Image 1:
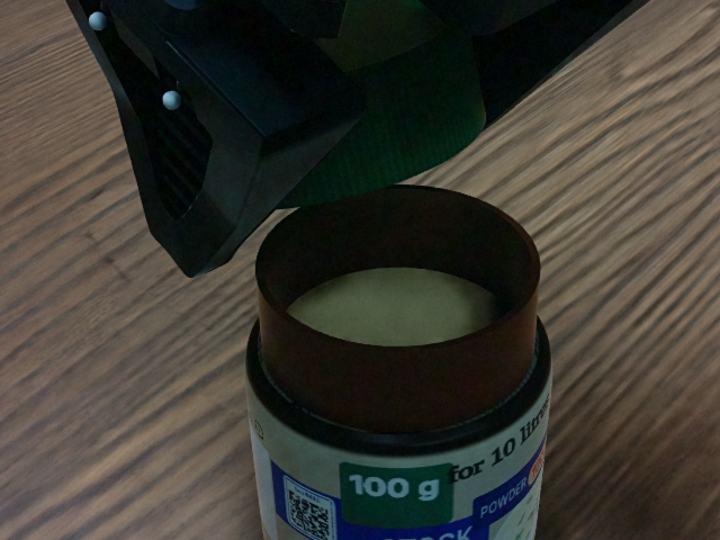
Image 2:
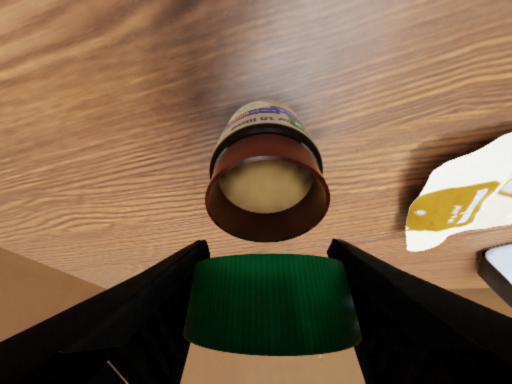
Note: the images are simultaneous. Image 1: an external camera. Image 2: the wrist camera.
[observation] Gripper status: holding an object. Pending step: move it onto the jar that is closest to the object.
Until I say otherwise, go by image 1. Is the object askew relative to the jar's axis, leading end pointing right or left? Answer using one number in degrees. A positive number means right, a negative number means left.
10
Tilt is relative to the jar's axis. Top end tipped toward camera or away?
away
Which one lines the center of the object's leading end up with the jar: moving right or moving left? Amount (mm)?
14.3 mm right
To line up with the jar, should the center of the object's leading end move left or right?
right
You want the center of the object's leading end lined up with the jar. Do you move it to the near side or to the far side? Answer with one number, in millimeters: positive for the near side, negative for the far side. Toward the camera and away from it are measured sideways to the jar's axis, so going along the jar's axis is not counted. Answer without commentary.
17.2
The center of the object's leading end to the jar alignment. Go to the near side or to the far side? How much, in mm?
17.2 mm to the near side
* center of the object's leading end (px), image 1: [326, 144]
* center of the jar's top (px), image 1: [397, 260]
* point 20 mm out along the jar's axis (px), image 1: [397, 179]
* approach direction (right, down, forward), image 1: [0.02, 0.81, 0.59]
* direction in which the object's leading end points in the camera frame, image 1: [0.20, 0.89, 0.41]
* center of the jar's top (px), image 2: [266, 210]
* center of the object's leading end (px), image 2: [267, 267]
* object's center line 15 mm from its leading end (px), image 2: [268, 305]
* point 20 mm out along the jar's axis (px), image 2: [267, 248]
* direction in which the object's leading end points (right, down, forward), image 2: [0.00, -0.84, 0.55]
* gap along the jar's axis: 18.1 mm
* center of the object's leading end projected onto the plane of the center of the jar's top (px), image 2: [266, 236]
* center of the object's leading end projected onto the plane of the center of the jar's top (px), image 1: [329, 216]
